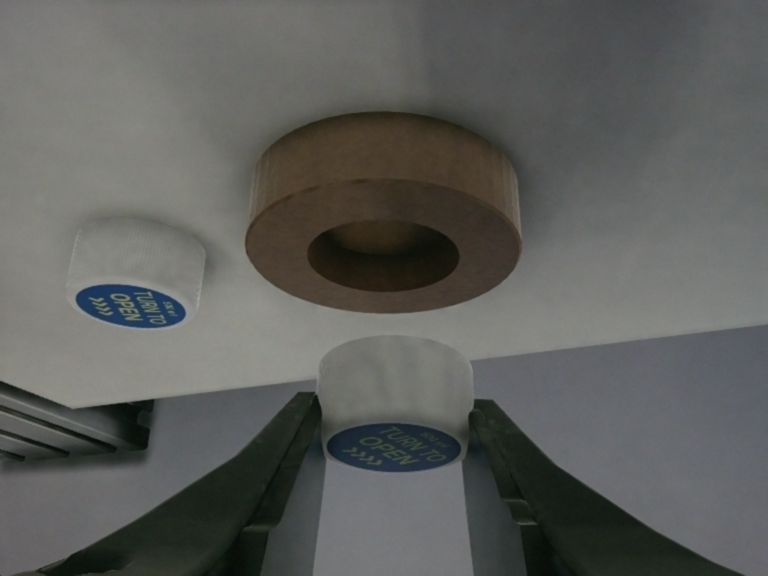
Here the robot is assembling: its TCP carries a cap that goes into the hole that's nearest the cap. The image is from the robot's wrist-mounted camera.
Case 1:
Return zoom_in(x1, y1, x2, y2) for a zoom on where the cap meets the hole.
zoom_in(220, 180, 560, 520)
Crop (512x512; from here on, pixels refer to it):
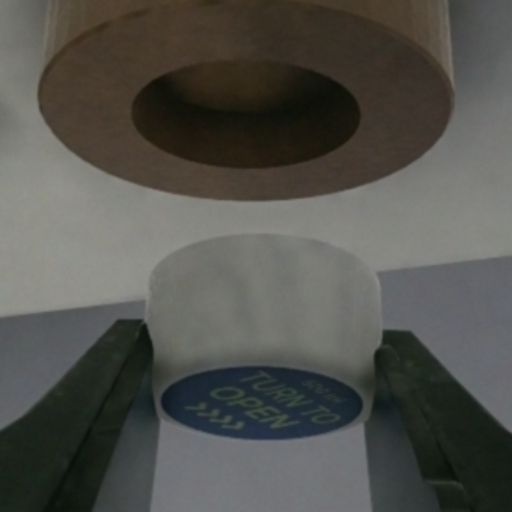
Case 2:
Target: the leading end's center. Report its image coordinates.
(263, 289)
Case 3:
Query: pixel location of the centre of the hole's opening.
(245, 119)
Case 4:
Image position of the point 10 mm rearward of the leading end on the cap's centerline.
(262, 361)
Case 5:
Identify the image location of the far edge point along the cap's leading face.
(262, 337)
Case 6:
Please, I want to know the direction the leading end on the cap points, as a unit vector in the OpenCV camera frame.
[0.02, -0.84, 0.55]
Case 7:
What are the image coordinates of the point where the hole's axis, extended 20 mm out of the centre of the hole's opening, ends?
(243, 256)
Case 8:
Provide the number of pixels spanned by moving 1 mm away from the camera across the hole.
3.5
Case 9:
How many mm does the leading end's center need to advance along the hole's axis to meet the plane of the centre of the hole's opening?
22.8 mm
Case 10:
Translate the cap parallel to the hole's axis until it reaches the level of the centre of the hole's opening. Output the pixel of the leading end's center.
(265, 134)
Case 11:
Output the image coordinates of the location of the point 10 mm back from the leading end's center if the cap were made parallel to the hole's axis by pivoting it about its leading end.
(262, 364)
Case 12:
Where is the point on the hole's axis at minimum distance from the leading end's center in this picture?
(242, 277)
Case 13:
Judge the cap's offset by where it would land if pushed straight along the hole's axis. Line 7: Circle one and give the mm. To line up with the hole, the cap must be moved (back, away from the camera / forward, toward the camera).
Forward, toward the camera, 4.3 mm
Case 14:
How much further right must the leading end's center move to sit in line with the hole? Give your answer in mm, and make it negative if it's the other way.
-2.7
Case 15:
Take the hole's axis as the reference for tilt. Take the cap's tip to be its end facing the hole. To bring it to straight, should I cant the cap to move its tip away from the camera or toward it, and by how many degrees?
Tip toward the camera, 7.1°
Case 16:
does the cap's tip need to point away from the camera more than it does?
no
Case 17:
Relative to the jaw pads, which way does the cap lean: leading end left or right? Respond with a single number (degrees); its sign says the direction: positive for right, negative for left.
0.5
